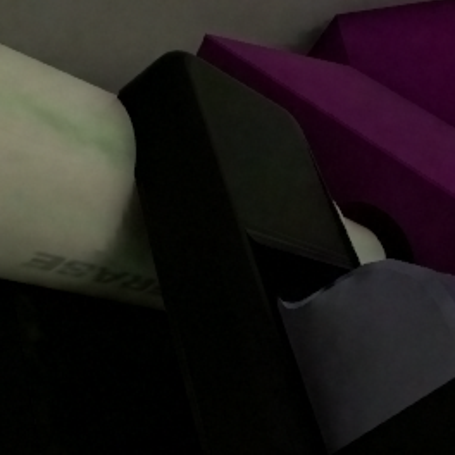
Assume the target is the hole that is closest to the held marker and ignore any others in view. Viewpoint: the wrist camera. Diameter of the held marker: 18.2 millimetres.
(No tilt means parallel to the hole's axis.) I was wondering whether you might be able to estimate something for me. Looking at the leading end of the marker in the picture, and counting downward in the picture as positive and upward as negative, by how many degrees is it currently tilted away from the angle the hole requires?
+13°

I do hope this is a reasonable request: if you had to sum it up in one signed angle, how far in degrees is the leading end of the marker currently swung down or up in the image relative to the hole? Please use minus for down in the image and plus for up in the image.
-13°

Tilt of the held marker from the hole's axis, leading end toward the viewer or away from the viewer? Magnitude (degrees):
4° away

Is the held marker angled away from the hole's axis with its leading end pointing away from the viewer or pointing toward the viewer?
Away

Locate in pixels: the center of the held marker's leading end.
(347, 273)

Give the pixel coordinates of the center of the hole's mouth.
(354, 272)

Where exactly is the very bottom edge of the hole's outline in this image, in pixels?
(363, 346)

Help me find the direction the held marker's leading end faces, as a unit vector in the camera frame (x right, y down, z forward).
[0.53, 0.37, 0.76]

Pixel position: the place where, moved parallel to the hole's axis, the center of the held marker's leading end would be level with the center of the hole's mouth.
(356, 272)
